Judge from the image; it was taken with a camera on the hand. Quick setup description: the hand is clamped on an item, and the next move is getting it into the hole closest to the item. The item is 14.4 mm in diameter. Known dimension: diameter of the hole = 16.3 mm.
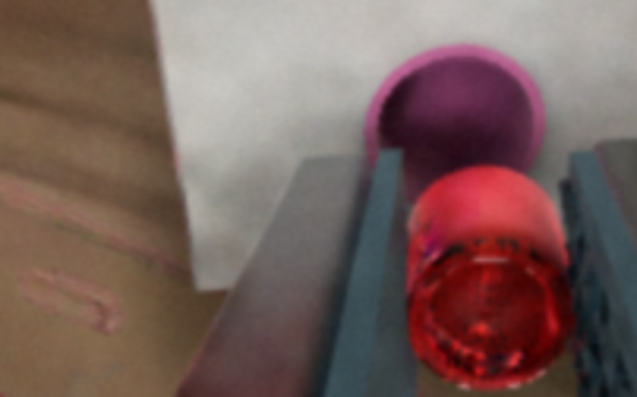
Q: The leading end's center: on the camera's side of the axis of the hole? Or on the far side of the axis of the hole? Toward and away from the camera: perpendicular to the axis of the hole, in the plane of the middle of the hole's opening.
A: far side
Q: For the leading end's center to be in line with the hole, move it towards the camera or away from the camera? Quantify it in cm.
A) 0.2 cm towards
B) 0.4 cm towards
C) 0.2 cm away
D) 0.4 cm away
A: B
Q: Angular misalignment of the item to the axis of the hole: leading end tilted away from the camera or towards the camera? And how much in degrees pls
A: away, 10 deg
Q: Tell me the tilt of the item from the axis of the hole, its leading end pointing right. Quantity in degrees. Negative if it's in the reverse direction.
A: +6
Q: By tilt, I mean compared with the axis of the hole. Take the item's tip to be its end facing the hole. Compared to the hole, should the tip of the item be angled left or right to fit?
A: Left.
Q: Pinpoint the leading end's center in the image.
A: (483, 237)
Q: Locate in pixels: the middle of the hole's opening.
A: (455, 131)
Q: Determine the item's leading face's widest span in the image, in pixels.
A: 154 px
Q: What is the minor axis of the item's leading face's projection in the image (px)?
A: 139 px
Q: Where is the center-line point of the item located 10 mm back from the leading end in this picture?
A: (487, 285)
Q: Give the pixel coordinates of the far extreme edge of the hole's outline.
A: (479, 195)
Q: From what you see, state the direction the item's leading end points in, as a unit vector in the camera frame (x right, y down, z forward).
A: [-0.01, -0.43, 0.90]
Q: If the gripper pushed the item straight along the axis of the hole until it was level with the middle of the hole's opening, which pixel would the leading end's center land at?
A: (458, 166)
